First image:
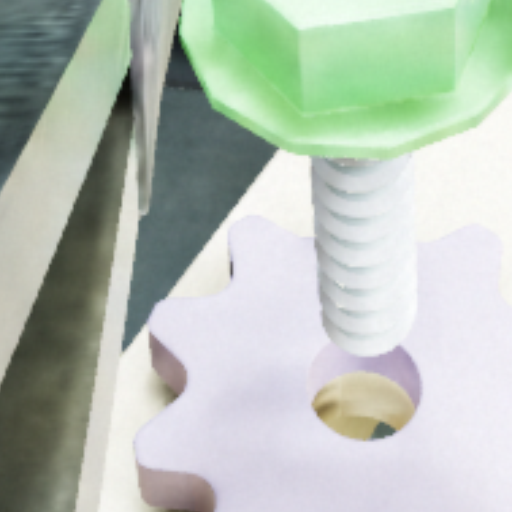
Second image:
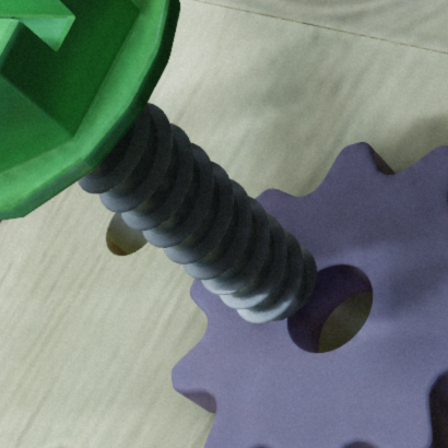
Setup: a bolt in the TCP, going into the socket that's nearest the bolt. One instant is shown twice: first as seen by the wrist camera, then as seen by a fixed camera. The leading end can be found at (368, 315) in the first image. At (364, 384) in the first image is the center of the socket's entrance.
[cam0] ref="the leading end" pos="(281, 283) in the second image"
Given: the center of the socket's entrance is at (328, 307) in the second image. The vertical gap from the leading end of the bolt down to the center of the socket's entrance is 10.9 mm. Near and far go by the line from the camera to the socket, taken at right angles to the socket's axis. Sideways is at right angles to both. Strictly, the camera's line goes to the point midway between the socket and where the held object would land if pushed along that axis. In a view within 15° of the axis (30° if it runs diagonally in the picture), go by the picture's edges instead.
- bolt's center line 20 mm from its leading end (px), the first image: (363, 202)
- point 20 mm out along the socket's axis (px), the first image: (367, 280)
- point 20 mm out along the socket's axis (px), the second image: (245, 237)
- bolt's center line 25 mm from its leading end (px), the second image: (169, 183)
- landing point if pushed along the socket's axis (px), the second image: (325, 319)
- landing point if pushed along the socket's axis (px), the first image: (366, 369)
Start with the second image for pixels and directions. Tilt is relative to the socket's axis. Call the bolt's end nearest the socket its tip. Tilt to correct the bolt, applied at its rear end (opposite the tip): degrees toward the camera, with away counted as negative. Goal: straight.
-2°
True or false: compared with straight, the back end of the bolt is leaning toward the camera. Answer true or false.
true
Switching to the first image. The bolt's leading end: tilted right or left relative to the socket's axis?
right
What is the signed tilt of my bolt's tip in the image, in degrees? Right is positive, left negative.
2°
